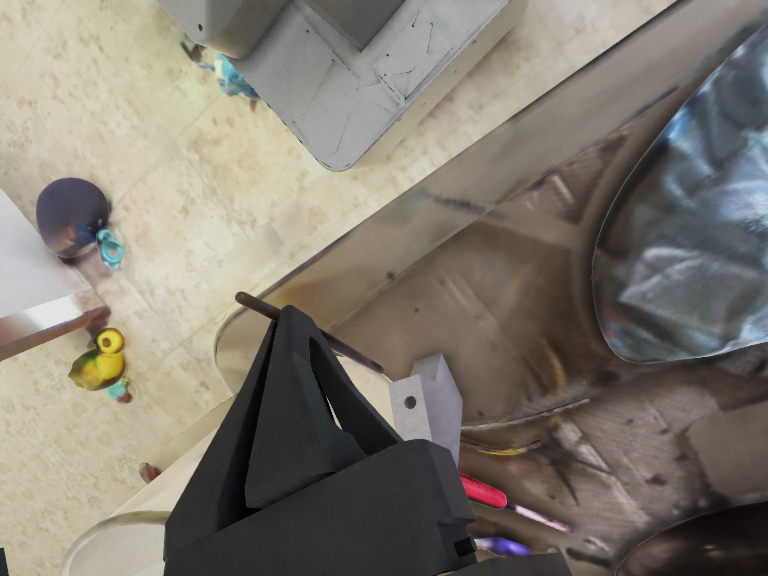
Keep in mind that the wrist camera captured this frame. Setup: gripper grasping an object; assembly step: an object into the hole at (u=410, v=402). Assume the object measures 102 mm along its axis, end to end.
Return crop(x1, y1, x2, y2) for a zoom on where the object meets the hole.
crop(340, 330, 440, 430)
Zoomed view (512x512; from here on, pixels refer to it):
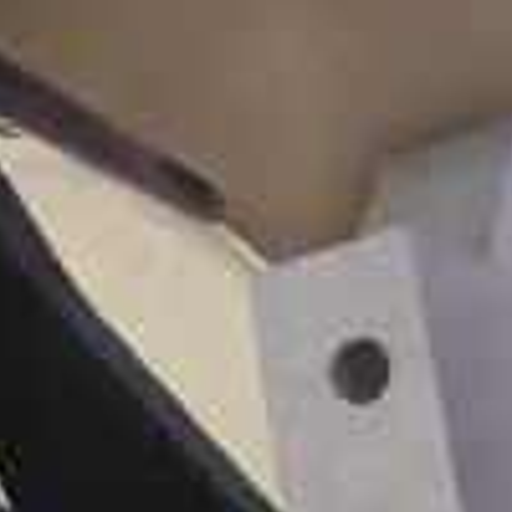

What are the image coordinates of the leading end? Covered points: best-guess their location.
[215, 209]

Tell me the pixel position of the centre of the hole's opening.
[359, 371]

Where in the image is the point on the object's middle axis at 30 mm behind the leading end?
[60, 128]

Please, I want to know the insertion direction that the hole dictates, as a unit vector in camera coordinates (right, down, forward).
[0.50, 0.39, 0.77]

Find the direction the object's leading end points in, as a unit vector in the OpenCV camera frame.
[0.47, 0.41, 0.78]

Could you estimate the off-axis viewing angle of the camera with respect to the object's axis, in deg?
32°

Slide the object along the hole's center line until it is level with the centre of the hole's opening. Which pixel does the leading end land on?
[289, 243]

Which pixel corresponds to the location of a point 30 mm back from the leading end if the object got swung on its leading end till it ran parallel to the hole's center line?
[52, 132]

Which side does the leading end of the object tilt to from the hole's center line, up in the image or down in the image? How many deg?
Down, 1°

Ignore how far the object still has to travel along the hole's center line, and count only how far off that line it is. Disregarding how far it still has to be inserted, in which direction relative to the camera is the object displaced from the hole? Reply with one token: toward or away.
away

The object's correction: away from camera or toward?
Toward the camera.

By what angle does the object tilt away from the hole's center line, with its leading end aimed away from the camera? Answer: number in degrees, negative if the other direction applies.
1

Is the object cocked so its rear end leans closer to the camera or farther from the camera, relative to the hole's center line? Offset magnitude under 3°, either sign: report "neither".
neither
